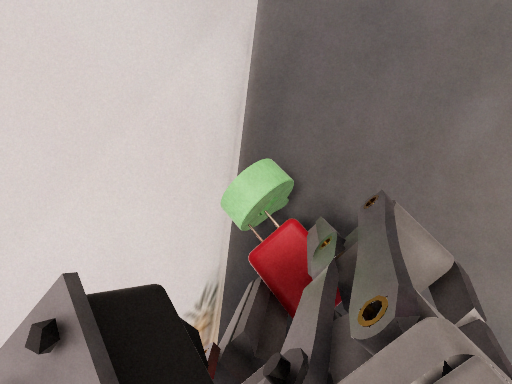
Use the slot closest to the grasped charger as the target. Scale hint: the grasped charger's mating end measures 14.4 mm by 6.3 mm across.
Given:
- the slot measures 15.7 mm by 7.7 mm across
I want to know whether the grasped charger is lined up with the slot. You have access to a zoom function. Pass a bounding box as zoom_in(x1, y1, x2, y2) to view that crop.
zoom_in(220, 170, 340, 290)
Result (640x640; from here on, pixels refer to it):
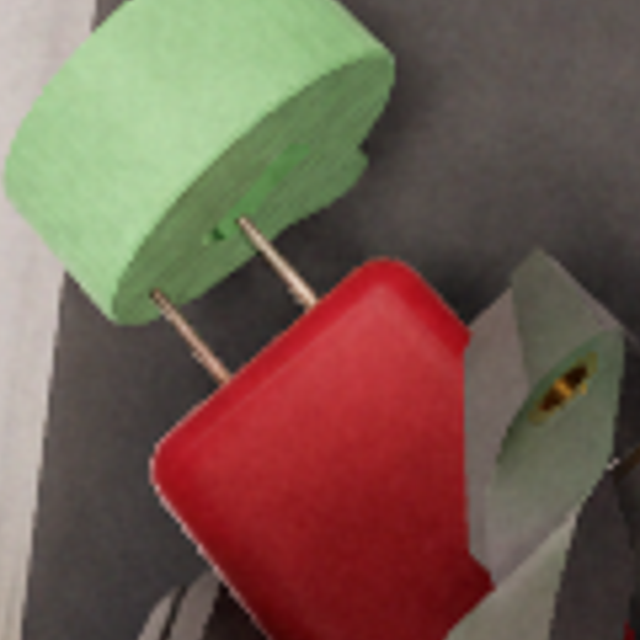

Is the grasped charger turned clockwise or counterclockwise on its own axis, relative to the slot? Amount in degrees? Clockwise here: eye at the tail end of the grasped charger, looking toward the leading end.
clockwise, 22.6°

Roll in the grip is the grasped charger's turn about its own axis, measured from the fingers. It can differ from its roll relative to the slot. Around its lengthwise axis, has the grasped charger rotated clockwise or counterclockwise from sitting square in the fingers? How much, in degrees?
clockwise, 17.4°

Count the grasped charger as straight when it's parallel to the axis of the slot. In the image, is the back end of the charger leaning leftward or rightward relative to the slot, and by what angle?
Leftward, 1.5°

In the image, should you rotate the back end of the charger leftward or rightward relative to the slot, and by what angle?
Rightward, 1.5°

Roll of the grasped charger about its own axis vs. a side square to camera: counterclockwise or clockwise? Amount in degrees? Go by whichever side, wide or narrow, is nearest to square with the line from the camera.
clockwise, 1.1°

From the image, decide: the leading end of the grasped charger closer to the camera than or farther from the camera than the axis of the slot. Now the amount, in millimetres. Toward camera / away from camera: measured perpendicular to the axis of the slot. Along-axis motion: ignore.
Unclear from this view: somewhere between 8.0 mm closer and 3.0 mm farther. I'd look again from closer, or from another side.
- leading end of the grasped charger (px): (199, 259)
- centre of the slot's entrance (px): (257, 194)
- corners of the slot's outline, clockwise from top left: (288, 145), (313, 145), (227, 239), (200, 243)
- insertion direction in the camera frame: [-0.65, -0.69, 0.32]
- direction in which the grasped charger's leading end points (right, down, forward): [-0.62, -0.69, 0.38]
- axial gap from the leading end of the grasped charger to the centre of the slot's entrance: 1.8 mm
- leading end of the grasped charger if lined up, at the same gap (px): (267, 205)
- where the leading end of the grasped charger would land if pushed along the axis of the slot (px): (189, 247)
